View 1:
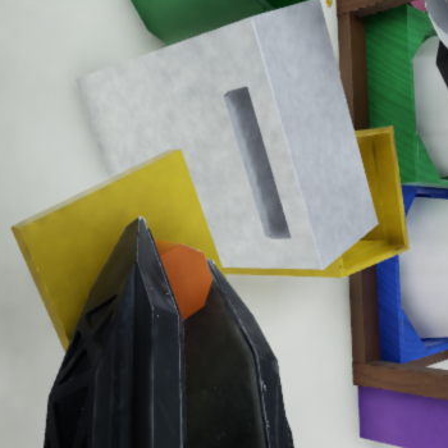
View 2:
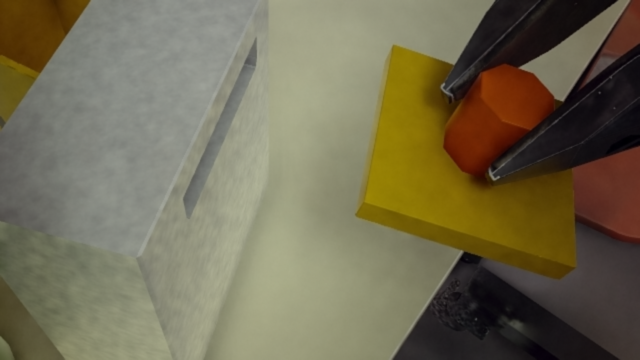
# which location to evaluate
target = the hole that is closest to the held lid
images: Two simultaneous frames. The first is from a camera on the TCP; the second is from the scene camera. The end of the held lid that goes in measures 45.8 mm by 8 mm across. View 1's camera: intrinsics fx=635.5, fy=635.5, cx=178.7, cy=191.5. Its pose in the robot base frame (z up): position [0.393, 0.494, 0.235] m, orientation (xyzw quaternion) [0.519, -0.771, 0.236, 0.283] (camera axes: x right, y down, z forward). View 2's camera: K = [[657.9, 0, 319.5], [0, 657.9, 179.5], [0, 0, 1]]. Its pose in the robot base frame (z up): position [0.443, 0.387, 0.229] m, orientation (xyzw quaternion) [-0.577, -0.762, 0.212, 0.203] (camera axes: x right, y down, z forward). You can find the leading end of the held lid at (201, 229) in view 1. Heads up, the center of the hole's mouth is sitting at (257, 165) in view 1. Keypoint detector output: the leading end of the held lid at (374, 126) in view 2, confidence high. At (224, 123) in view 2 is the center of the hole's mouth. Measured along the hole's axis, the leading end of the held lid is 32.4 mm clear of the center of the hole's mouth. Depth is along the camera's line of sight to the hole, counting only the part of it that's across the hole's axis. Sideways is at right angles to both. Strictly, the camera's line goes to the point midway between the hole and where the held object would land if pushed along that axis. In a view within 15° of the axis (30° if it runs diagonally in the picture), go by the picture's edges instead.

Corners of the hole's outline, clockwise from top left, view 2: (256, 35), (257, 64), (187, 223), (182, 198)
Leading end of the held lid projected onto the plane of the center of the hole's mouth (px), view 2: (234, 92)
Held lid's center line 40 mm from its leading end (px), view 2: (540, 180)
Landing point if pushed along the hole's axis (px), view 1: (271, 187)

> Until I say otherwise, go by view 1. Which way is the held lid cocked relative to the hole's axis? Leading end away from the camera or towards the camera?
Towards

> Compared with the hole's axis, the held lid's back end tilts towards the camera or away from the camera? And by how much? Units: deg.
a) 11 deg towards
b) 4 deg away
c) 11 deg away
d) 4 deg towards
c
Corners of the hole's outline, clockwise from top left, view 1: (222, 92), (247, 86), (291, 238), (266, 239)
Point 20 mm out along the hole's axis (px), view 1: (215, 189)
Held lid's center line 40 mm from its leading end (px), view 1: (73, 304)
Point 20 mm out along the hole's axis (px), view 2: (310, 145)

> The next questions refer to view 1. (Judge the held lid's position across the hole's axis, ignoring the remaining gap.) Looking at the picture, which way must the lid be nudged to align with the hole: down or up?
Up

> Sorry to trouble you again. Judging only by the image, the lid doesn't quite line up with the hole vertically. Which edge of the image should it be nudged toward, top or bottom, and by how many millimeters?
Top, 7.7 mm
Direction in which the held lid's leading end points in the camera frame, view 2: [-0.95, -0.30, -0.10]
